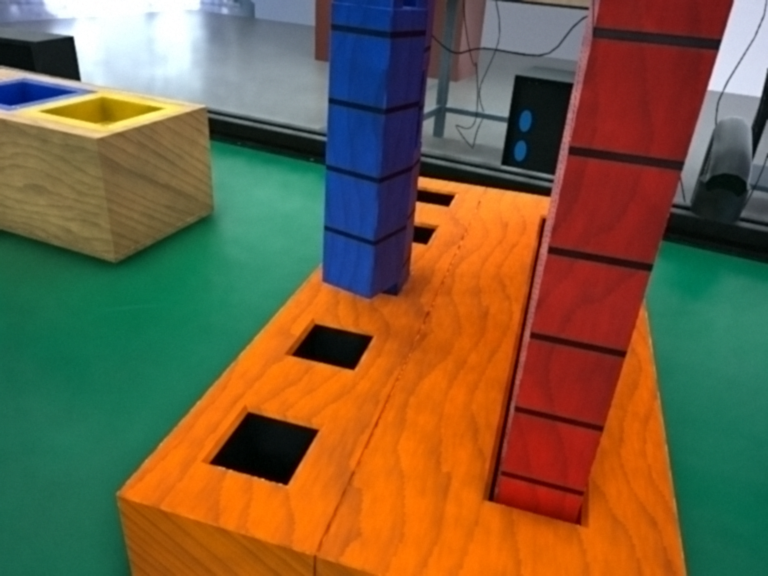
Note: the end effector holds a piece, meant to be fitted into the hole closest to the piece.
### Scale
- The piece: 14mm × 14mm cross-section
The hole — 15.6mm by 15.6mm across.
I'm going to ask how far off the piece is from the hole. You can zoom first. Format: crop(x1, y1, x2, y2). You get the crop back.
crop(130, 0, 570, 440)
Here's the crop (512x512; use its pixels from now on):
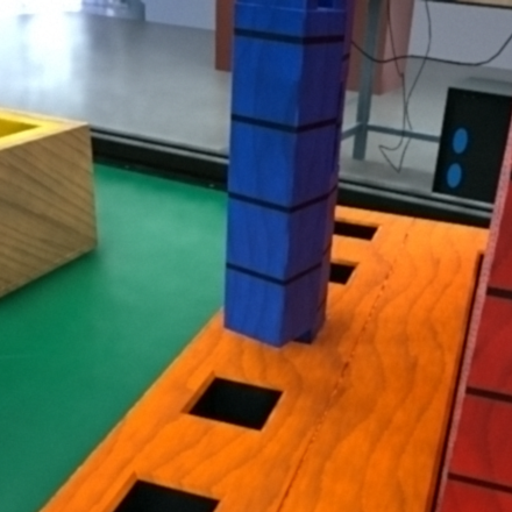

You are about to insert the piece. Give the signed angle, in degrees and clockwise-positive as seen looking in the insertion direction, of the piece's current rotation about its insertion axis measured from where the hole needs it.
+16°

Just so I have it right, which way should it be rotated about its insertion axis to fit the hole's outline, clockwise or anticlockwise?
Anticlockwise

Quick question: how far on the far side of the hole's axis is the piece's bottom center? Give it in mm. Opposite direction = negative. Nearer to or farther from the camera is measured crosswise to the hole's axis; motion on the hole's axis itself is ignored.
+8

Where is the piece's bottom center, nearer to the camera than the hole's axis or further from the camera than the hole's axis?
further

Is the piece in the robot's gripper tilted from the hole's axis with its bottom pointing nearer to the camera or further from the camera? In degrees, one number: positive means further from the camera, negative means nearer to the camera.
-2

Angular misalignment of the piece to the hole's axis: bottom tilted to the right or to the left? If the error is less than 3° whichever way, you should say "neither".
neither

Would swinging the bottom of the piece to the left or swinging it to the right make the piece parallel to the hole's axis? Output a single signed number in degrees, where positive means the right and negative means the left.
+1

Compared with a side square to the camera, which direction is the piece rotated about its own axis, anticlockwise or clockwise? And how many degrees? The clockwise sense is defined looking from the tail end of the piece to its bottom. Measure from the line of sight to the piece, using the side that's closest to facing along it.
clockwise, 33°
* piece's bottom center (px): (270, 327)
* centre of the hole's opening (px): (236, 398)
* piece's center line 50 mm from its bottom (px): (287, 71)
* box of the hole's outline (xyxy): [183, 371, 287, 430]
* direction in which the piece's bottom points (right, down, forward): [-0.08, 0.89, 0.45]
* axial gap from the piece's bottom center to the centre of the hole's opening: 12 mm
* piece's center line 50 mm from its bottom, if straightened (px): (283, 72)
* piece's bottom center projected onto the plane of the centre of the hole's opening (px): (267, 378)
